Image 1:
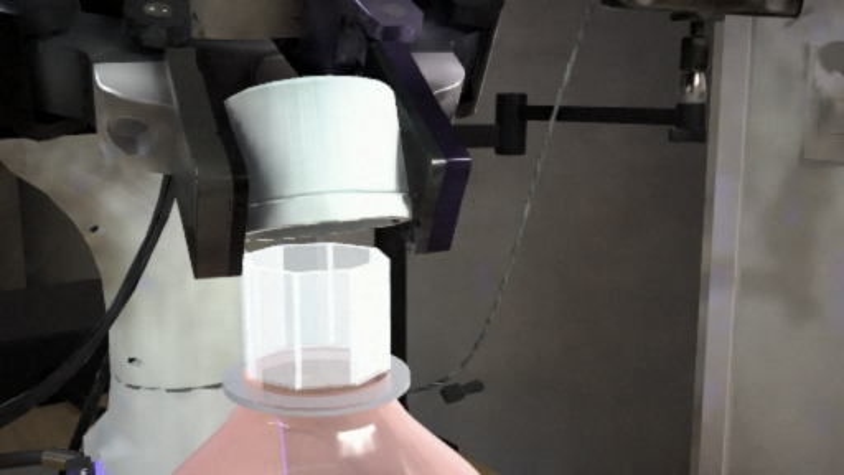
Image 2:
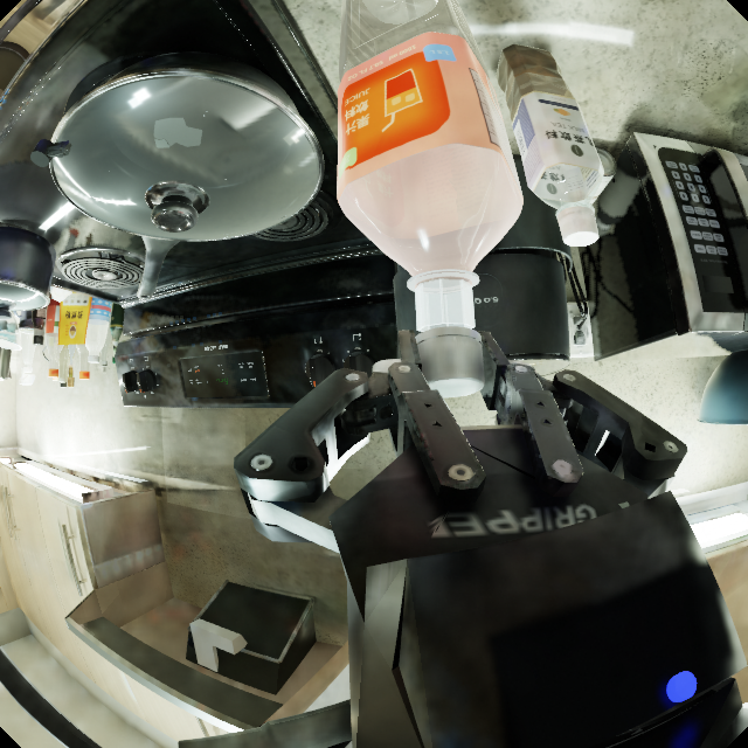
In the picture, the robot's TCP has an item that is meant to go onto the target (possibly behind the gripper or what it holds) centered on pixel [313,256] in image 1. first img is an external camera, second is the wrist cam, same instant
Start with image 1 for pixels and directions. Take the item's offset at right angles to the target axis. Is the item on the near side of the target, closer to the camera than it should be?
Yes
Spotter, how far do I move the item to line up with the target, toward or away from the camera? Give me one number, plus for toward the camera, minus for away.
-2.4 mm
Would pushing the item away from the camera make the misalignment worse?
No
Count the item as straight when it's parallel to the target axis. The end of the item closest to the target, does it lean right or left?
It leans right.
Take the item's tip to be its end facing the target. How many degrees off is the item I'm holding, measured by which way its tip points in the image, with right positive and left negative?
5°
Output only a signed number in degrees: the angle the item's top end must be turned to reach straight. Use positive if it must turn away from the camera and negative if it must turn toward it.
-15
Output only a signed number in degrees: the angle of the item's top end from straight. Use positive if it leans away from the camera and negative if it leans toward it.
15
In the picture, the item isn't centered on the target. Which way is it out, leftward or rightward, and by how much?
Rightward, 1.5 mm
